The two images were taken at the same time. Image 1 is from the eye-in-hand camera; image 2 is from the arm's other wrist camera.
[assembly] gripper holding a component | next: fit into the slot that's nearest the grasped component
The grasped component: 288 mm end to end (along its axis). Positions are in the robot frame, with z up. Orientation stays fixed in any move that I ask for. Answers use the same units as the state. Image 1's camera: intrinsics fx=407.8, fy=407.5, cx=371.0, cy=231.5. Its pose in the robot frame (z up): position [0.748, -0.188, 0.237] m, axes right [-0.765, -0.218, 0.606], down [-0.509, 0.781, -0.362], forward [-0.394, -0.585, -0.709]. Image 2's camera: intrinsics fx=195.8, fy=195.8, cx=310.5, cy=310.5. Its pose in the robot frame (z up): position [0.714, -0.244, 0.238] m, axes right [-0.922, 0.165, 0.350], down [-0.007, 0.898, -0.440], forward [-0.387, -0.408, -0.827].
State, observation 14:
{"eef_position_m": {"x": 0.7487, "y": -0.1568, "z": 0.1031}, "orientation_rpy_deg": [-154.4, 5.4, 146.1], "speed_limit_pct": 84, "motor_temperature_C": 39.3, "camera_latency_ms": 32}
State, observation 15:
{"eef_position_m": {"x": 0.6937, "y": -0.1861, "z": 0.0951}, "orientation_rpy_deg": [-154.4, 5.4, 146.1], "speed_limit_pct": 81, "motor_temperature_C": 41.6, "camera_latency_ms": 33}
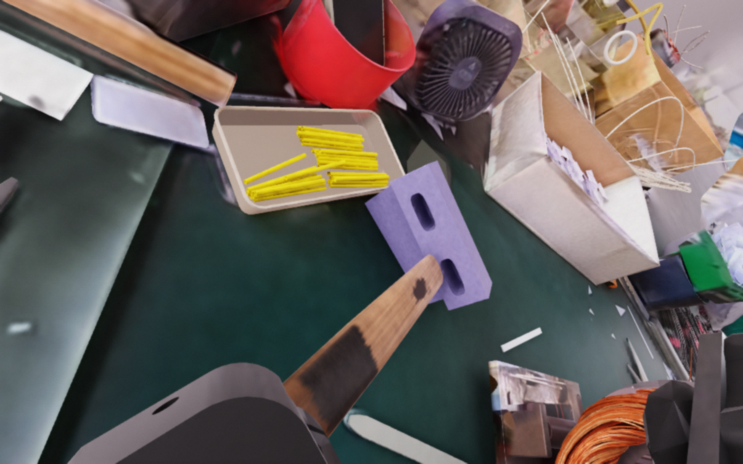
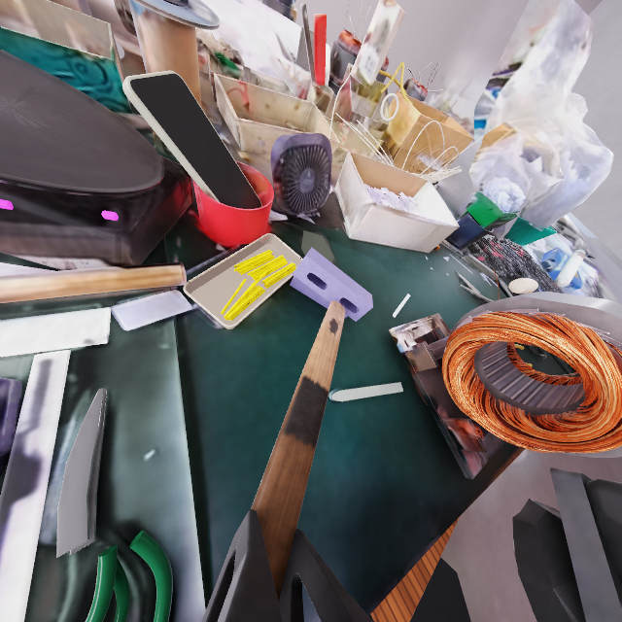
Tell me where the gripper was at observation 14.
{"x": 0.7487, "y": -0.1568, "z": 0.1031}
